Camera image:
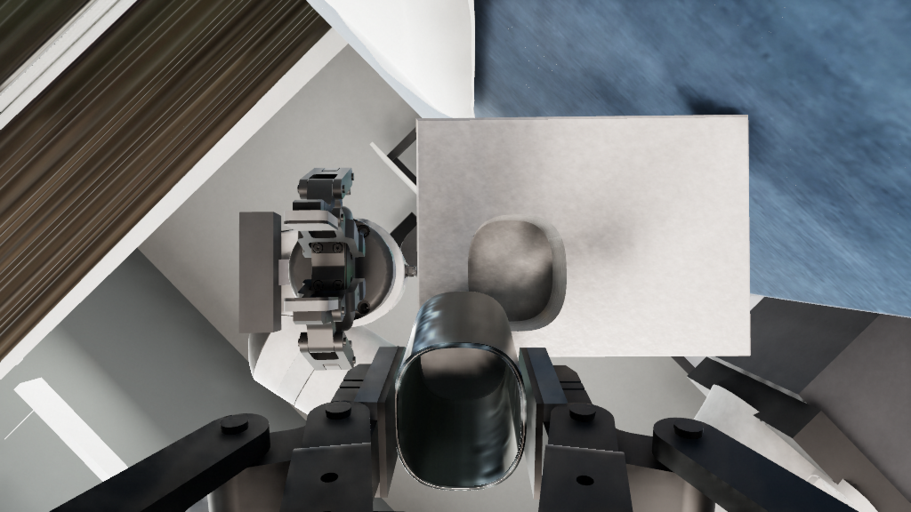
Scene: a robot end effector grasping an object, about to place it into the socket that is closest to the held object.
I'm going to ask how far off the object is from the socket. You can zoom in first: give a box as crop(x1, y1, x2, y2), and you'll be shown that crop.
crop(260, 52, 720, 512)
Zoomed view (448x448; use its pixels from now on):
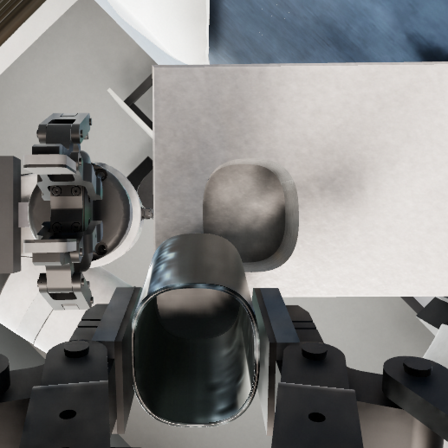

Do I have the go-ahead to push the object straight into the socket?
Not yet. Tilt the object's rear end 11.2 degrees up in the image, pivoting on its leading end. Shift the object 18.3 mm right and 23.5 mm up in the image. Then push it straight in.

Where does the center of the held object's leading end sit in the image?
(196, 287)

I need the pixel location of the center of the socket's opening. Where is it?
(250, 215)

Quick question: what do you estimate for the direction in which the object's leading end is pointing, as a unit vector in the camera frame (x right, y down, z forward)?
[0.02, -0.19, 0.98]

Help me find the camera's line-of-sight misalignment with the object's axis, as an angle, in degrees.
20.0 degrees

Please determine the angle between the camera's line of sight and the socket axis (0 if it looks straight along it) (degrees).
5.5 degrees

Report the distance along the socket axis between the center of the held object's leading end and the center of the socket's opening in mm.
Can't tell exactly from nearly end-on: about 0 to 19 mm. A side view would settle it.

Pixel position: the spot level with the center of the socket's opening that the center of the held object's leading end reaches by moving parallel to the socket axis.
(196, 284)

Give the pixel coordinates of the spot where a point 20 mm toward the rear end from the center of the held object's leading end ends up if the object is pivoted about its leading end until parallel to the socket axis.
(196, 297)

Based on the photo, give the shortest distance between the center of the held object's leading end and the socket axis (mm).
29.7 mm
